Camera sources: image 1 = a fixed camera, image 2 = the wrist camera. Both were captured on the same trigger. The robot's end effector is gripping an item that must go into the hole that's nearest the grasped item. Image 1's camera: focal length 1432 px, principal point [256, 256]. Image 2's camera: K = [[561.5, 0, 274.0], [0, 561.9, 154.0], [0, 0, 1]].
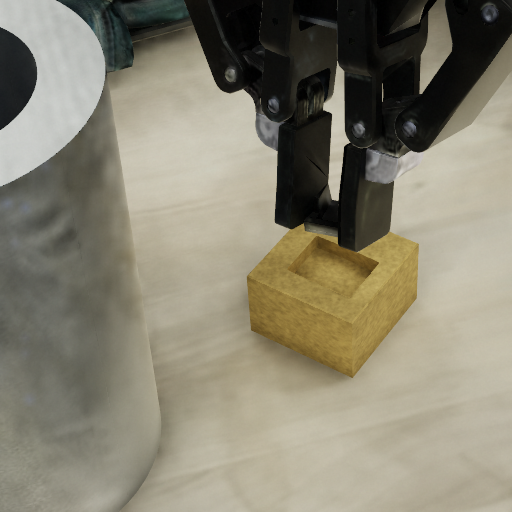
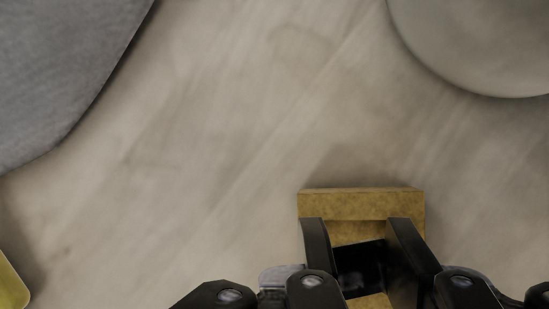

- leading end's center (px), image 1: [343, 221]
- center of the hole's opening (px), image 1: [332, 266]
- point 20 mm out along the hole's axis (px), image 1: [331, 225]
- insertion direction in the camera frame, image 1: [0.05, 0.71, 0.70]
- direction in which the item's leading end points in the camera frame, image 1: [0.17, 0.74, 0.65]
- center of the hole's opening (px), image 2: [356, 249]
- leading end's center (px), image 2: [351, 269]
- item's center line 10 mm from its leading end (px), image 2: [357, 276]
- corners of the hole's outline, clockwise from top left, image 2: [317, 220], [394, 218], [396, 278], [318, 279]
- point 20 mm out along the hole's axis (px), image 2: [360, 260]
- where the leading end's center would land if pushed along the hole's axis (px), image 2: [348, 257]
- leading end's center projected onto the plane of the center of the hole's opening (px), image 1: [344, 264]

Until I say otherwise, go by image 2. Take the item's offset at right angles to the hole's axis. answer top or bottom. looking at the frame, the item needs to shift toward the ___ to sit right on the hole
top

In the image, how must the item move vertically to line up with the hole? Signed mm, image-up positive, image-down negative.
+3 mm

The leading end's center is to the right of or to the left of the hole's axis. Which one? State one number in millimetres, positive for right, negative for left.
-3

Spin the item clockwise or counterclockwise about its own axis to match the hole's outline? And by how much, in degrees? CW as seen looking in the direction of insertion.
10 degrees clockwise

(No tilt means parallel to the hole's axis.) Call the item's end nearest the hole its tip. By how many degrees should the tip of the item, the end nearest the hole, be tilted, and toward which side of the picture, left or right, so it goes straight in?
7° to the right

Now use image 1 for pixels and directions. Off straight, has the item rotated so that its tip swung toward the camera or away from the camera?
Toward the camera

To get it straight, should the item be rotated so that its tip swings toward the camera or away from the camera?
Away from the camera
